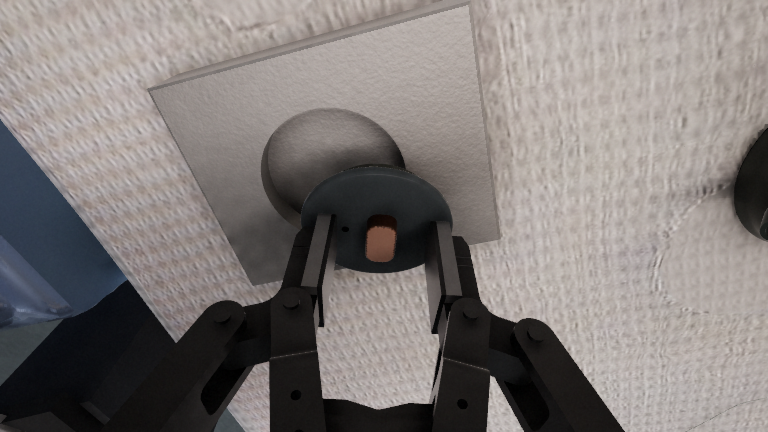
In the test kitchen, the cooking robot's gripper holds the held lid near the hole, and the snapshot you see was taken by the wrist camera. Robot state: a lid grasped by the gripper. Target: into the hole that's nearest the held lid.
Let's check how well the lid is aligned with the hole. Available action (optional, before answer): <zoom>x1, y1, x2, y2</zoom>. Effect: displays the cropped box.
<zoom>210, 0, 610, 400</zoom>
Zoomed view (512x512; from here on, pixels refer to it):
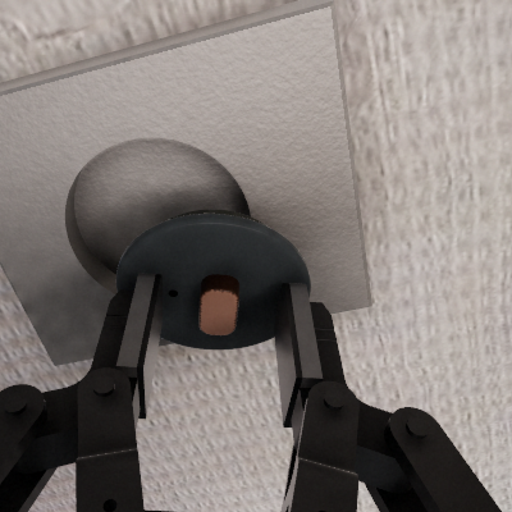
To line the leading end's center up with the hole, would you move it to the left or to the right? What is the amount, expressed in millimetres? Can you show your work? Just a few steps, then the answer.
Leading end at (214, 266), hole at (158, 230)
Gap along the axis ≈ 10.1 mm
Pushed straight in, it lands at (215, 251)
Its miss has a component of 59.8 px to the right
Scale that way ≈ 2.93 px/mm
Offset = 59.8 / 2.93 = 20.4 mm
=> left, 20.4 mm
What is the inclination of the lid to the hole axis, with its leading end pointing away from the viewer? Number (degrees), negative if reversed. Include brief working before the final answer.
If it were straight, the lid would be seen about 30° from end-on
It's seen about 46° from end-on
Its rear end leans 46 - 30 = 16° away from the viewer, so its leading end points toward the viewer
=> -16
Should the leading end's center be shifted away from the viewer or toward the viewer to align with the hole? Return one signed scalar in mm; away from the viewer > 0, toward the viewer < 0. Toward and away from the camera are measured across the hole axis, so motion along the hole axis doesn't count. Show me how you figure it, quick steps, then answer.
Leading end at (214, 266), hole at (158, 230)
Gap along the axis ≈ 10.1 mm
Pushed straight in, it lands at (215, 251)
Its miss has a component of 11.4 px away from the viewer
Scale that way ≈ 2.59 px/mm
Offset = 11.4 / 2.59 = 4.4 mm
=> -4.4
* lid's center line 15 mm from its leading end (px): (212, 300)
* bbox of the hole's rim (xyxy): [65, 137, 251, 306]
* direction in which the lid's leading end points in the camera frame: [0.03, -0.73, 0.68]
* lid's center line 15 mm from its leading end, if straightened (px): (213, 290)
